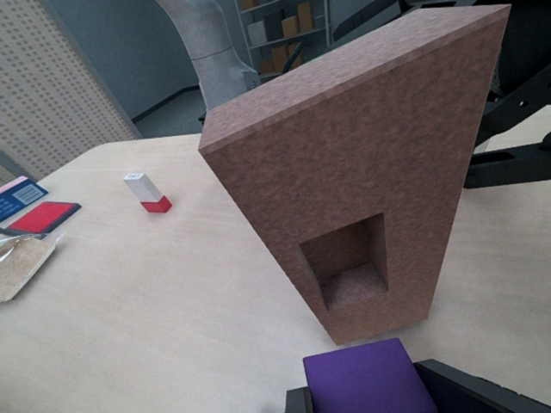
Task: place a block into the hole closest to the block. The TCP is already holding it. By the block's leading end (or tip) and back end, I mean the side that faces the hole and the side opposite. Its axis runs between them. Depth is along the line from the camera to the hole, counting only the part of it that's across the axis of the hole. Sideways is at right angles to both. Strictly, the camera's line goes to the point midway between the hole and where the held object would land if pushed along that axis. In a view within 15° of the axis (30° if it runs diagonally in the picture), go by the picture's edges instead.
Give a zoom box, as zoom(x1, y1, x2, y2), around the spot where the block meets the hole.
zoom(170, 133, 450, 413)
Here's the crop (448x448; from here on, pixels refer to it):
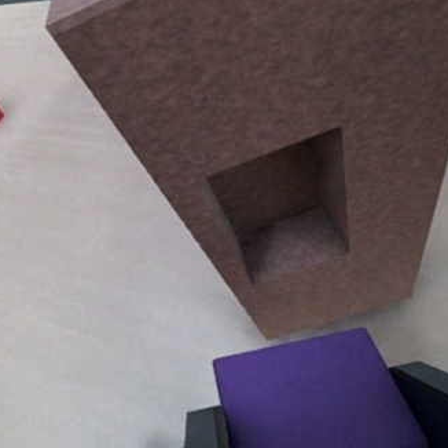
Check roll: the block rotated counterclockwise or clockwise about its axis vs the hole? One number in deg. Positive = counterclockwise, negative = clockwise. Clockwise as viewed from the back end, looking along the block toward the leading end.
-13.5
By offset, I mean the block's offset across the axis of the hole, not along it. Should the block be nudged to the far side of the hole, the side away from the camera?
No
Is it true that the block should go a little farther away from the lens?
No
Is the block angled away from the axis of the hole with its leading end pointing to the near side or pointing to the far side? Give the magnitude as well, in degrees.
Far side, 6.8°
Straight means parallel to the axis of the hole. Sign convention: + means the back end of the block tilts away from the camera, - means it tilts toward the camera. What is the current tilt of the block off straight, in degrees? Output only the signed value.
-6.8
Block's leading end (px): (284, 397)
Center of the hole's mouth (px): (286, 224)
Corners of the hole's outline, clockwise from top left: (193, 181), (341, 125), (349, 253), (252, 284)
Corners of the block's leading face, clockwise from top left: (211, 358), (366, 325), (332, 422), (228, 444)
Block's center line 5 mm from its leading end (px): (292, 422)
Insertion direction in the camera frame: [-0.16, -0.64, 0.75]
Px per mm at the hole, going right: 3.7
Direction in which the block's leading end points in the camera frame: [-0.12, -0.55, 0.82]
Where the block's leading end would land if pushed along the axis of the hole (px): (244, 274)
